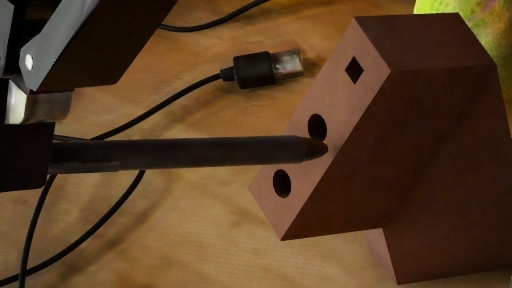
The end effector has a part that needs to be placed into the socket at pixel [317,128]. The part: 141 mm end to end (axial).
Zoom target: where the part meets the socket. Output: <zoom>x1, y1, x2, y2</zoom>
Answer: <zoom>250, 80, 400, 230</zoom>
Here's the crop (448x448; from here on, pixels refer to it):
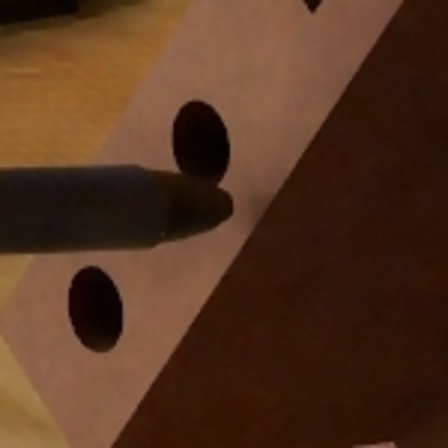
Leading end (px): (228, 204)
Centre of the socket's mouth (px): (200, 144)
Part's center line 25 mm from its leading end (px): (51, 210)
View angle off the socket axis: 50.0 deg
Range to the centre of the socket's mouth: 67.6 cm
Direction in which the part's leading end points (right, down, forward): [0.82, -0.02, 0.57]
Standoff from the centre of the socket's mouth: 3 mm
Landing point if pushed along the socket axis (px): (247, 203)
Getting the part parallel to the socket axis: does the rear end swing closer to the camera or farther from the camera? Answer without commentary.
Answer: Closer
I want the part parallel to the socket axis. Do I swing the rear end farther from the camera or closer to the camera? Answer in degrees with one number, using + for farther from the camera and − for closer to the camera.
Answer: -3.1
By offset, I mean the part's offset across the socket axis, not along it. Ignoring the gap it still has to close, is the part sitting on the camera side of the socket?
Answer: Yes
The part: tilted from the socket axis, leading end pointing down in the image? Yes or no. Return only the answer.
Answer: Yes
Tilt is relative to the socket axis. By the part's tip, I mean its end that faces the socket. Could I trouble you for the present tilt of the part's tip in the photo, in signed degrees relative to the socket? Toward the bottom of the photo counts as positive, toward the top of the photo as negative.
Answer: +2.8°
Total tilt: 4.2 deg
